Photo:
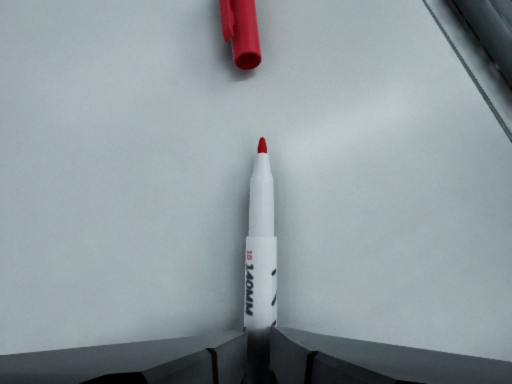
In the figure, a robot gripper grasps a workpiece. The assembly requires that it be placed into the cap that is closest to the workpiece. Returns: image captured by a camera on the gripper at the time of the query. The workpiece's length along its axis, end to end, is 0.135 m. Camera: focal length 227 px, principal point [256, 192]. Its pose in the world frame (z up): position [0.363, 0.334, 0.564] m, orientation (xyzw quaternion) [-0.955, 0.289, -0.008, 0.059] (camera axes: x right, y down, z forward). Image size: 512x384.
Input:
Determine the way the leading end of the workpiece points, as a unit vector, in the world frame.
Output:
[0.56, 0.82, -0.06]
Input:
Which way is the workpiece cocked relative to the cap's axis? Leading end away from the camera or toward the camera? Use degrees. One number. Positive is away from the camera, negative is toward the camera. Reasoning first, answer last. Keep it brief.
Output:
Leading end at [262, 137]
50 mm back along its center line: [261, 283]
If it were straight, that would be at [281, 279]
The difference has a component of 3.2 px toward the camera
At about 0.87 px/mm, that's 3.2 / 0.87 = 3.7 mm
Its rear end leans asin(3.7 / 50) = 4° that way, so its leading end points away from the camera
So: 4
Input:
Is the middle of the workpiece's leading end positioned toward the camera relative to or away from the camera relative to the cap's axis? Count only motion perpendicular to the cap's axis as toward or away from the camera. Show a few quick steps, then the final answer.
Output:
Leading end at [262, 137], cap at [247, 61]
Gap along the axis ≈ 31.9 mm
Pushed straight in, it lands at [251, 55]
Its miss has a component of 4.9 px toward the camera
Scale that way ≈ 1.81 px/mm
Offset = 4.9 / 1.81 = 2.7 mm
So: toward
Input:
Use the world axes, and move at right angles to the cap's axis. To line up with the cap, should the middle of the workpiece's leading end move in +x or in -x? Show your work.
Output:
Move right ≈ -1.7 mm, along [0.89, -0.45, 0.04]
Move away from the camera ≈ 2.7 mm, along [0.04, -0.01, -1.00]
x: -1.7 × 0.89 + 2.7 × 0.04 = -1.4 mm
So: -x
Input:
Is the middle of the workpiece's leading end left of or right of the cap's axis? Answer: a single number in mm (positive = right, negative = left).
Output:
1.7
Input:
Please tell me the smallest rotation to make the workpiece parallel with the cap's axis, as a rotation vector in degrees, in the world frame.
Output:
[3, -2, 8]
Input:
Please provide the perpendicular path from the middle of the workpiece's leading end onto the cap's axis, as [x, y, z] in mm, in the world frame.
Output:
[-1.4, 0.7, -2.8]
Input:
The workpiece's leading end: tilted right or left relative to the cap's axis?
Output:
right
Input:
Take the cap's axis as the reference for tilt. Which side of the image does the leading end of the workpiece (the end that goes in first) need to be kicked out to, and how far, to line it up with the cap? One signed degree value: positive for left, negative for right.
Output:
8°
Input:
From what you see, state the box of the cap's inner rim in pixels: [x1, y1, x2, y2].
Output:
[236, 52, 259, 69]
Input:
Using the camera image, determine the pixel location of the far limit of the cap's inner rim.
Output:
[249, 69]
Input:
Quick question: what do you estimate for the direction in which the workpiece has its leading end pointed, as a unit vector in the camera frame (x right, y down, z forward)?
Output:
[0.01, -0.98, 0.18]
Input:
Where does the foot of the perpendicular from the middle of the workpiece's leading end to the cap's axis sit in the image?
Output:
[258, 140]
